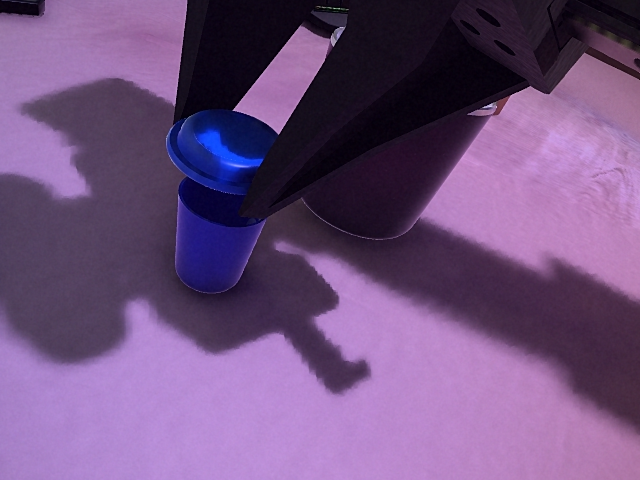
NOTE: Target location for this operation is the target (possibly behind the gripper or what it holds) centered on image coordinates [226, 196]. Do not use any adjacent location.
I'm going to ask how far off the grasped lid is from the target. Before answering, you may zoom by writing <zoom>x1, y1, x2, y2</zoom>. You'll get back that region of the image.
<zoom>110, 70, 320, 280</zoom>
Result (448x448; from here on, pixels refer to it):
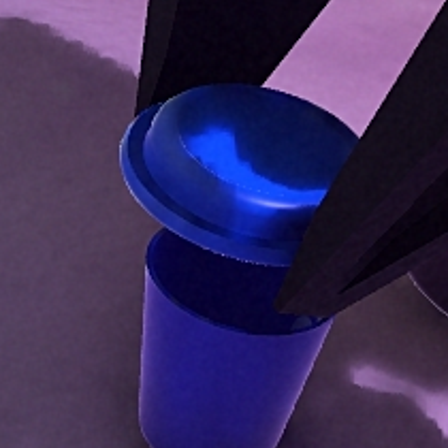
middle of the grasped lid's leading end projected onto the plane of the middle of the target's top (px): (236, 280)
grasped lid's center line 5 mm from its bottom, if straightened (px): (267, 152)
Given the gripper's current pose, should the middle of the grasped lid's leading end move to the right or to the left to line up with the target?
right
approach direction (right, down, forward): [-0.32, 0.73, 0.60]
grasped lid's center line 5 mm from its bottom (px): (266, 153)
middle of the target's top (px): (248, 270)
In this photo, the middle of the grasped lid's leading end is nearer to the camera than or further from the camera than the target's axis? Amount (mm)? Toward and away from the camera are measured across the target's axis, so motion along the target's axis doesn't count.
nearer, 3.2 mm
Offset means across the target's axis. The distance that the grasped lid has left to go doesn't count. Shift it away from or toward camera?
Away
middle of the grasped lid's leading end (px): (259, 182)
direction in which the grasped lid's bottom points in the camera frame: [-0.31, 0.69, 0.65]
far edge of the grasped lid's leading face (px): (276, 115)
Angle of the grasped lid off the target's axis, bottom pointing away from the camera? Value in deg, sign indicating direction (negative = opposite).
4
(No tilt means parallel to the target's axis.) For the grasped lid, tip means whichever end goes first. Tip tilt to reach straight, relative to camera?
4° toward the camera.
